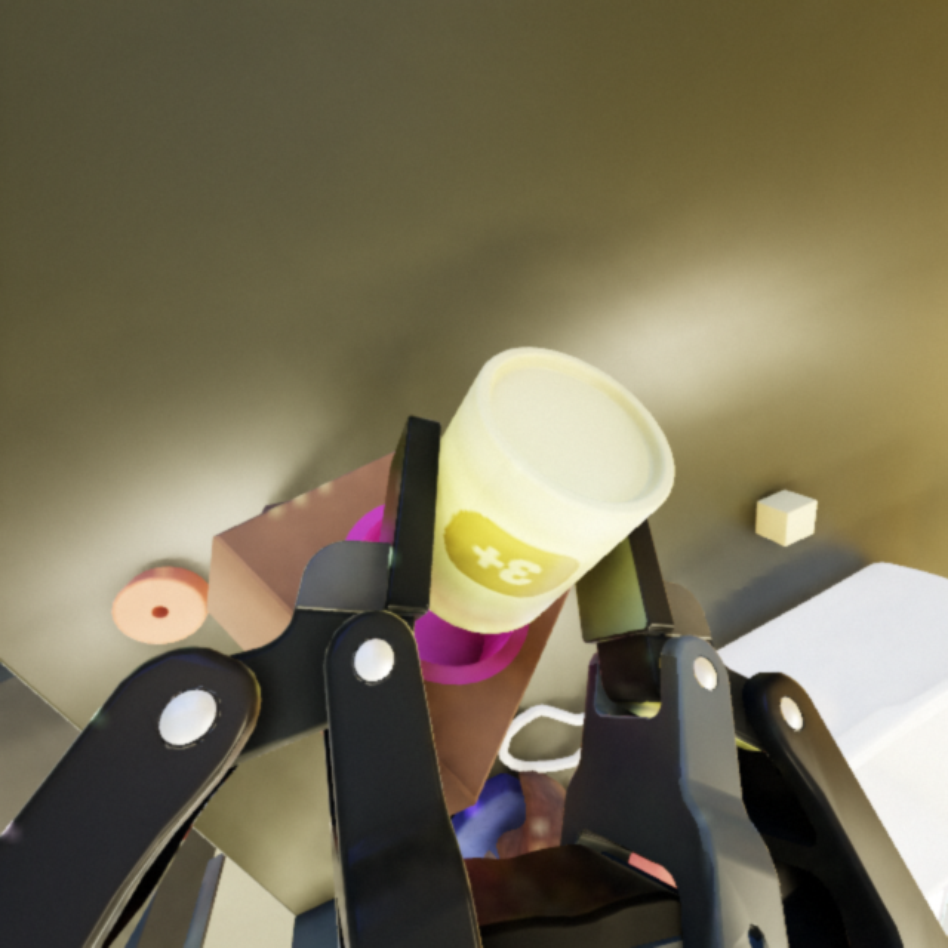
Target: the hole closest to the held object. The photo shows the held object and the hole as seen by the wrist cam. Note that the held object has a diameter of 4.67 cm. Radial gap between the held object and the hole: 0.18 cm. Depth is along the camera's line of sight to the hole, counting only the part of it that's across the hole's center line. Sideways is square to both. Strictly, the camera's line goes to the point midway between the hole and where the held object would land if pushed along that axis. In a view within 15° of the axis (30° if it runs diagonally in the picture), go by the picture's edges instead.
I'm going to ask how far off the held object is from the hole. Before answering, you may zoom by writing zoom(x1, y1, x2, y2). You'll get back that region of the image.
zoom(210, 270, 640, 700)
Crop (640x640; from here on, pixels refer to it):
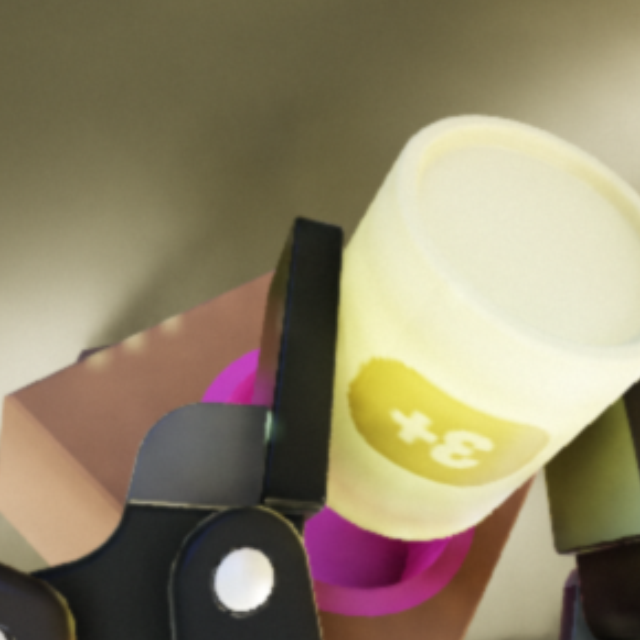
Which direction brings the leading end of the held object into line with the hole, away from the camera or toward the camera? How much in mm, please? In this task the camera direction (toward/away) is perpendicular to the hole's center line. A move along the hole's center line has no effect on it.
Toward, 2.5 mm
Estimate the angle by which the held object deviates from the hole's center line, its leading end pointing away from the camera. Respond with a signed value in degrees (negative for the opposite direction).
14
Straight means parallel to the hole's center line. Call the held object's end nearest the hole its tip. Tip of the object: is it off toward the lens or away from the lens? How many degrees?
Away from the lens, 14°
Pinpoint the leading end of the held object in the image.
(404, 404)
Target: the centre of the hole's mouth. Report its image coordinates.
(346, 454)
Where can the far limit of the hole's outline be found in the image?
(399, 387)
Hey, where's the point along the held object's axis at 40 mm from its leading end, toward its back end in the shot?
(513, 268)
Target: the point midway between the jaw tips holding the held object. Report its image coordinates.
(449, 281)
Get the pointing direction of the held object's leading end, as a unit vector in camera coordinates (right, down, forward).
[-0.33, 0.57, 0.75]
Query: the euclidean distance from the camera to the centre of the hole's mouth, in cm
11.4 cm
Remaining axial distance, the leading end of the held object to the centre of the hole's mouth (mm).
17.2 mm
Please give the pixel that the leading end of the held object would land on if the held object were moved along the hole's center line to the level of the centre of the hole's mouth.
(365, 455)
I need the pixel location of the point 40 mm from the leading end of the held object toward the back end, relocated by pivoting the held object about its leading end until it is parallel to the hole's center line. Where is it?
(534, 236)
